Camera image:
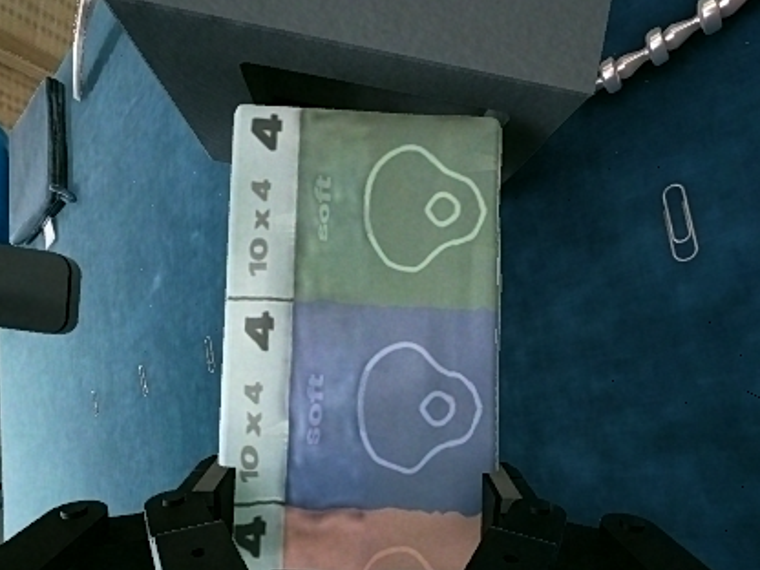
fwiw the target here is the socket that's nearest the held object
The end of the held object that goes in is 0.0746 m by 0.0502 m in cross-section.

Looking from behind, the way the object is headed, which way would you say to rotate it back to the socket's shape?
Clockwise.
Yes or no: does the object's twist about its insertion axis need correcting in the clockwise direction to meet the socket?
Yes
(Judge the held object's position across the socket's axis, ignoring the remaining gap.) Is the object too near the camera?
Yes
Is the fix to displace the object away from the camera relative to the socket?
Yes
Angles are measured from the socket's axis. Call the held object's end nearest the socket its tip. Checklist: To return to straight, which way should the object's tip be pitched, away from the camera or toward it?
The tip should be pitched 9° toward the camera.
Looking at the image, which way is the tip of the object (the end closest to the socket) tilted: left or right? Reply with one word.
left
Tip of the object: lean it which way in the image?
Right
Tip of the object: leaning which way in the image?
Left
